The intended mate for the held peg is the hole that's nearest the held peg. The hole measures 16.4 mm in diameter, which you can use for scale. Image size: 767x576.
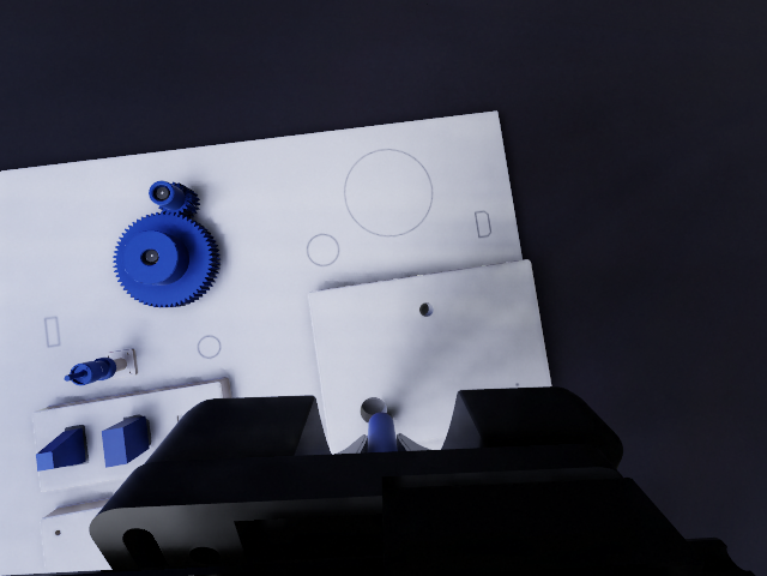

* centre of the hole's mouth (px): (373, 410)
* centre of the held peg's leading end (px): (381, 424)
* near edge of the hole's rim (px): (372, 397)
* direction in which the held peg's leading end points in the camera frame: [-0.03, 0.04, 1.00]
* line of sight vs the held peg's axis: 24°
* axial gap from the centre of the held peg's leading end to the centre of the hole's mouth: 7.1 mm
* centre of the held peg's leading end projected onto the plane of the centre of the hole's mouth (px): (380, 419)
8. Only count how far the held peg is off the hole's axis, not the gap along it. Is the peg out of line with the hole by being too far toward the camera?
No
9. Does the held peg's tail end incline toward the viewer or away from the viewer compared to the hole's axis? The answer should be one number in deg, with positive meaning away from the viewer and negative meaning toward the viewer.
0
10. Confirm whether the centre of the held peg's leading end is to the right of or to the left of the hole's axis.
right
